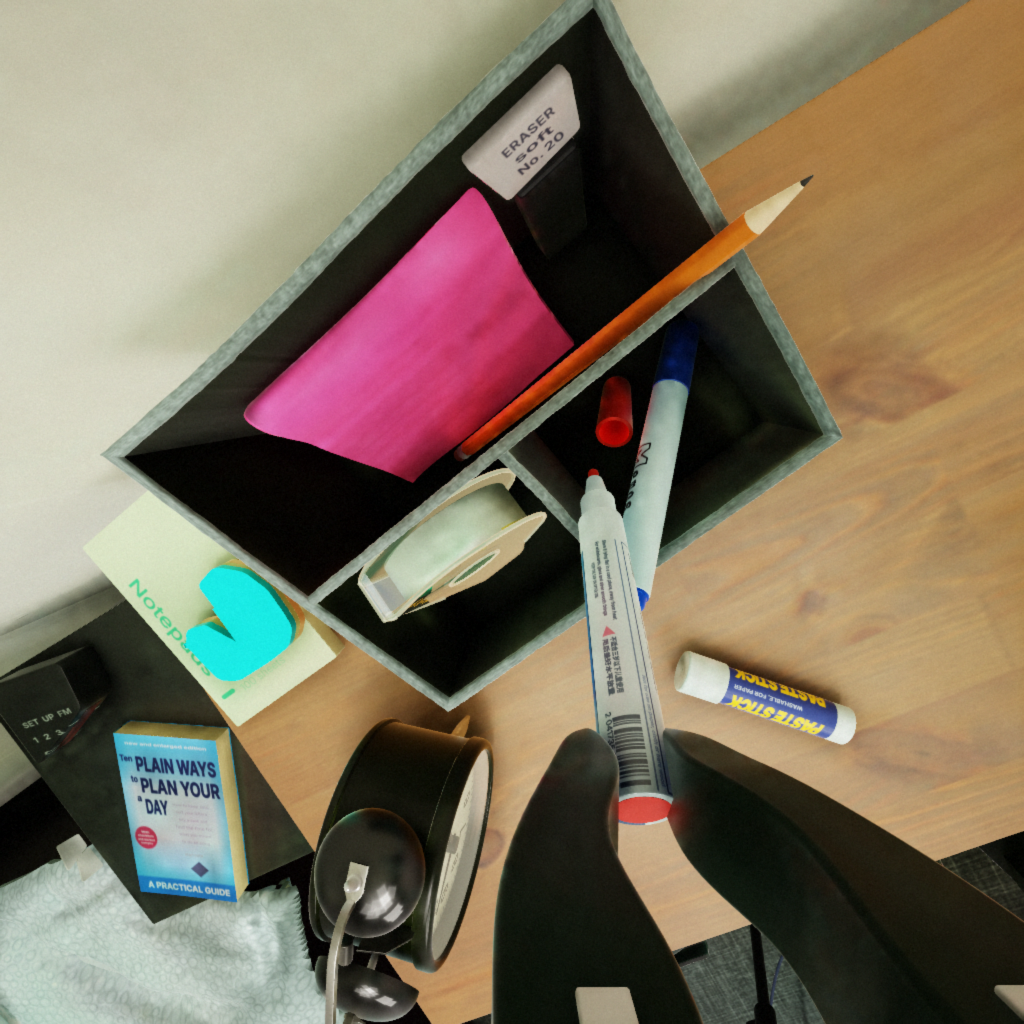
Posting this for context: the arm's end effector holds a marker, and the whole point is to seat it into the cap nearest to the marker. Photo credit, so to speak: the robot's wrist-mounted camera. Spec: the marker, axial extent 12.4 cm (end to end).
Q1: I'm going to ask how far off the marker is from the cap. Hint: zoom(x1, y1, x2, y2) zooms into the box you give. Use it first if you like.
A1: zoom(520, 370, 700, 550)
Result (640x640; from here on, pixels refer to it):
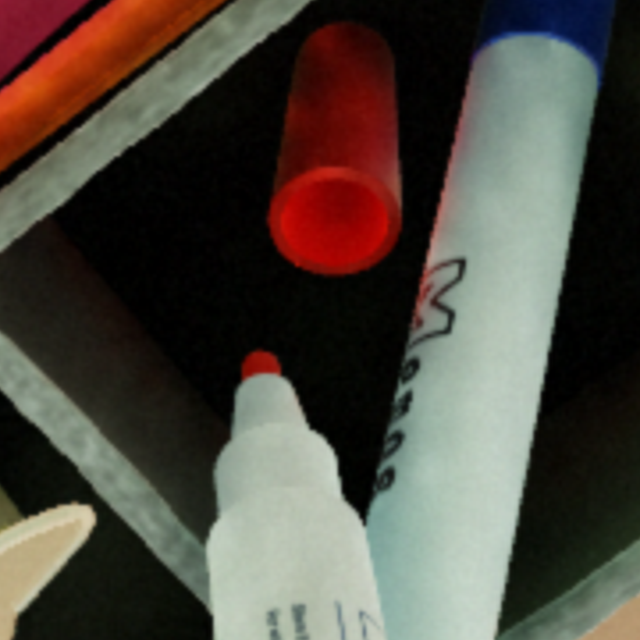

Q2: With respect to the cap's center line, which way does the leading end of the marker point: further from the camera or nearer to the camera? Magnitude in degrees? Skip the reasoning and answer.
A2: 2° further

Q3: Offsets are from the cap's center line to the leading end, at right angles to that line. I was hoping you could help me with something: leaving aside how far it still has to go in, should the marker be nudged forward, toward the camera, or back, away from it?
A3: back

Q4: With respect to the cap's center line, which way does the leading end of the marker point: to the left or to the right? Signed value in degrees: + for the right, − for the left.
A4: -8
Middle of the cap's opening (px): (334, 222)
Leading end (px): (259, 361)
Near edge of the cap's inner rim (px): (338, 178)
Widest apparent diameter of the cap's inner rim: 107 px
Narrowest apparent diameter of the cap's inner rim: 86 px
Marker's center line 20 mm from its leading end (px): (277, 483)
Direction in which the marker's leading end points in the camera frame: [0.02, -0.65, 0.76]
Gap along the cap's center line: 29.4 mm
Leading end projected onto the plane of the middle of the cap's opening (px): (275, 203)
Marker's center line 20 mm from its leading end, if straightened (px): (247, 487)
